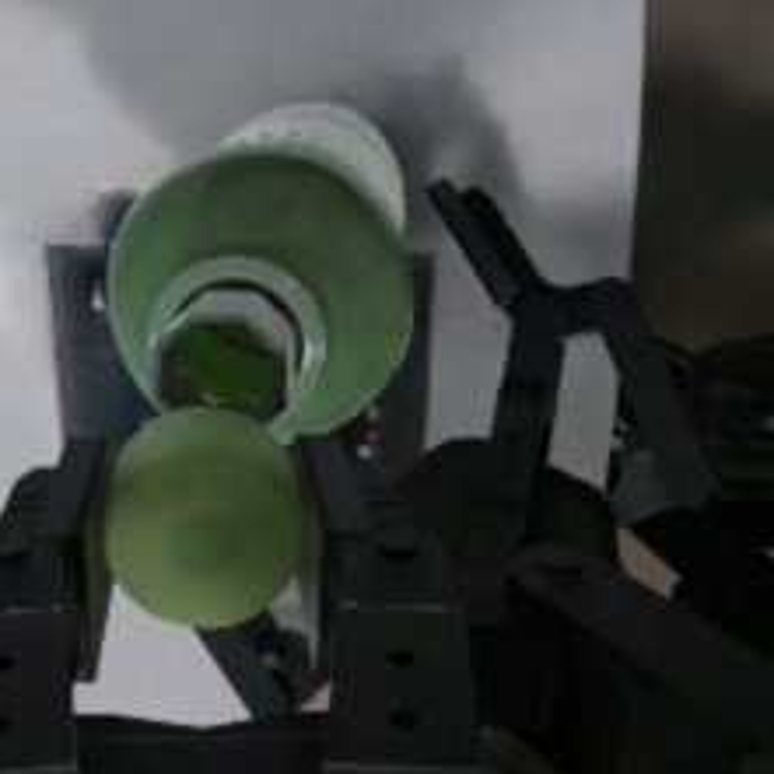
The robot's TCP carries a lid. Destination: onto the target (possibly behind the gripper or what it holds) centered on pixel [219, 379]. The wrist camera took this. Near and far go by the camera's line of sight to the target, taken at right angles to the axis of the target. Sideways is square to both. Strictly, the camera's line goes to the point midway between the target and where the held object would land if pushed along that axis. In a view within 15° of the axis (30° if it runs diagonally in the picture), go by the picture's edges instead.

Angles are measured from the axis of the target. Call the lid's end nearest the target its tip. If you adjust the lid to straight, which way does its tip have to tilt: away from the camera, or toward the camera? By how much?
Toward the camera, 6 degrees

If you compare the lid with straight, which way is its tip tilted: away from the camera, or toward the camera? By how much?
Away from the camera, 6 degrees

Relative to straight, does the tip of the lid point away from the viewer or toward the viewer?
away

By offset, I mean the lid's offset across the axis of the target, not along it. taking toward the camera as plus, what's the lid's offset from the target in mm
-13 mm

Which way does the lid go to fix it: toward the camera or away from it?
Toward the camera, 13 mm.

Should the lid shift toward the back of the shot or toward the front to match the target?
Toward the front

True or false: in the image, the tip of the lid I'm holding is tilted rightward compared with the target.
False

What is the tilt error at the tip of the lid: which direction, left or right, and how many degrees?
Left, 8°

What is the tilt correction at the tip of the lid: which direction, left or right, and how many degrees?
Right, 8°
